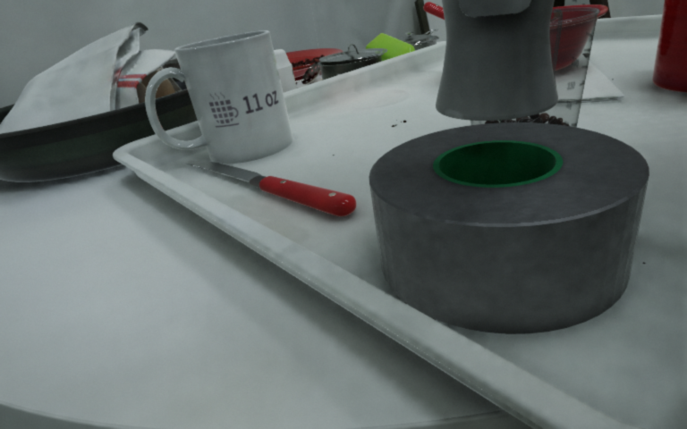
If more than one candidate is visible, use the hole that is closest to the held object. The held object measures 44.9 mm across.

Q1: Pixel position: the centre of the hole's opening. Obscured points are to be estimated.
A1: (494, 161)

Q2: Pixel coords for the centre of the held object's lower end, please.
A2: (494, 103)

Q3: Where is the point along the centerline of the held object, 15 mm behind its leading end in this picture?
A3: (495, 63)

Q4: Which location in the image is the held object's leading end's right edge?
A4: (557, 100)

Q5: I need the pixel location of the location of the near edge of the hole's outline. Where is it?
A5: (494, 184)

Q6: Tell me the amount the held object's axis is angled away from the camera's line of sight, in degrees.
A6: 74.6

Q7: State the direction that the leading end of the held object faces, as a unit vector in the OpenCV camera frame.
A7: [0.14, 0.87, 0.47]

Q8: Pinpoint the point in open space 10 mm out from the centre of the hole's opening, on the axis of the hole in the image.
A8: (495, 138)

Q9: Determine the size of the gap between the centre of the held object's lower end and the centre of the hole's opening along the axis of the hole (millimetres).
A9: 24.6

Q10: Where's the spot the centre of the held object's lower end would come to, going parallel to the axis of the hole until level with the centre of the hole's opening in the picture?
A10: (493, 161)

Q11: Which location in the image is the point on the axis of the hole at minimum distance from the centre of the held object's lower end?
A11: (495, 102)
